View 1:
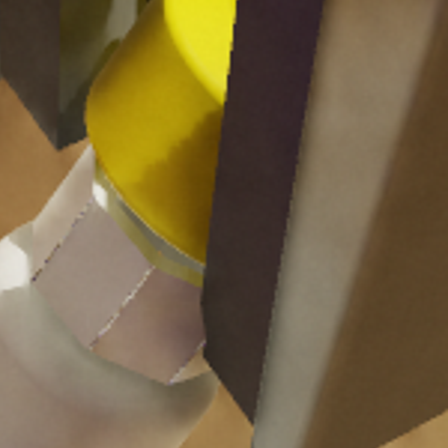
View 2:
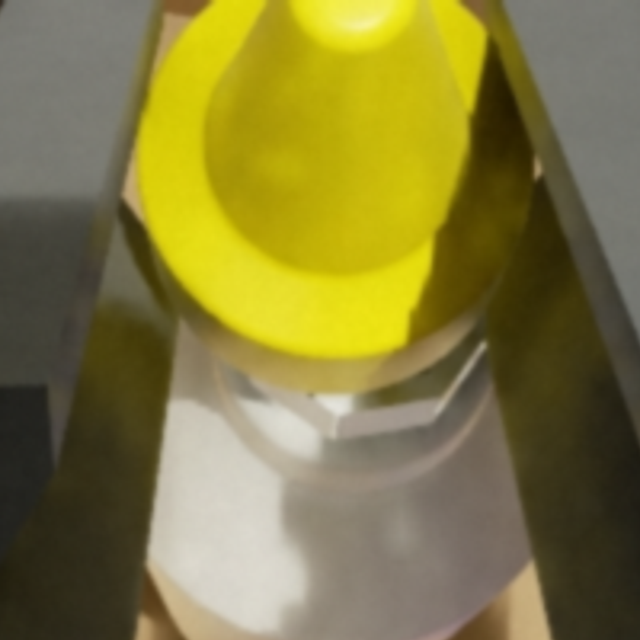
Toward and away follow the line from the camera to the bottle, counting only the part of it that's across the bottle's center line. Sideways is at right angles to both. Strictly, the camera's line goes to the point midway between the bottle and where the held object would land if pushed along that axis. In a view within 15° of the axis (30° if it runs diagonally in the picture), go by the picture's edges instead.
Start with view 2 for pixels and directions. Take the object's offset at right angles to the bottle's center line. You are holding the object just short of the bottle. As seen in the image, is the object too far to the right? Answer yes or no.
No
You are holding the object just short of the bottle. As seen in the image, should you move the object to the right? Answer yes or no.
Yes
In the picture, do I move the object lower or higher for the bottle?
Move it lower in the picture.
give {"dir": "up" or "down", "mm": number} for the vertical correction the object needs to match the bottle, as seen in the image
{"dir": "down", "mm": 3.3}
